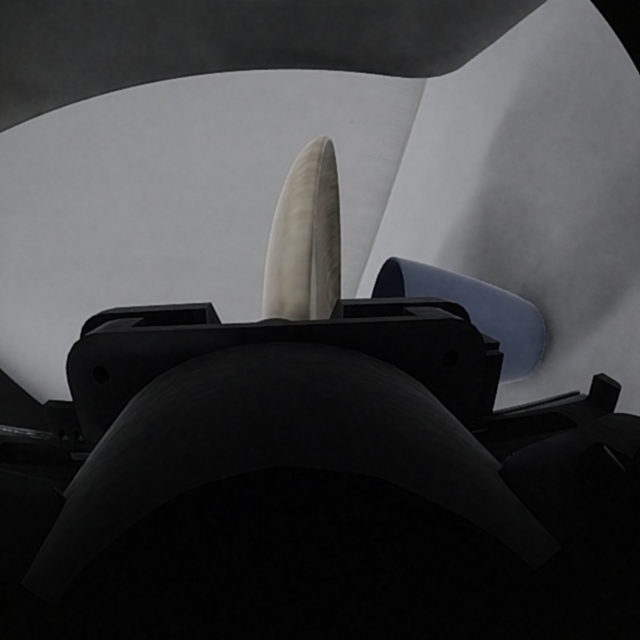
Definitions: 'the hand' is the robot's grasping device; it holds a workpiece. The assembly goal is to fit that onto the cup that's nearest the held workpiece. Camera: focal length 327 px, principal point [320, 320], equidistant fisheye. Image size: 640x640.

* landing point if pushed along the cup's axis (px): [382, 322]
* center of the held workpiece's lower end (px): [333, 316]
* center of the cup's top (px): [382, 322]
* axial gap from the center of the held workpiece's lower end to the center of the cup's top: 29 mm
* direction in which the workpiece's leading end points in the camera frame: [0.99, 0.03, -0.10]
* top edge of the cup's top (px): [389, 256]
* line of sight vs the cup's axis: 73.8°

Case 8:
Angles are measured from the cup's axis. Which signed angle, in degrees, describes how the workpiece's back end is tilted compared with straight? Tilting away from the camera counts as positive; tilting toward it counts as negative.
+11.3°

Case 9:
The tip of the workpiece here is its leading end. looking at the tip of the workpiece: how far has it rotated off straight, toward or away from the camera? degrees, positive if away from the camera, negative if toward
-11.3°
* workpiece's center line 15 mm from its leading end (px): [307, 315]

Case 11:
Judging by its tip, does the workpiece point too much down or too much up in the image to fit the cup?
up

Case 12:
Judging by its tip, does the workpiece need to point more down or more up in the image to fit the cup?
down
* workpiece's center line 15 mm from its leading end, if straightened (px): [307, 312]
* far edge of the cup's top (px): [366, 320]
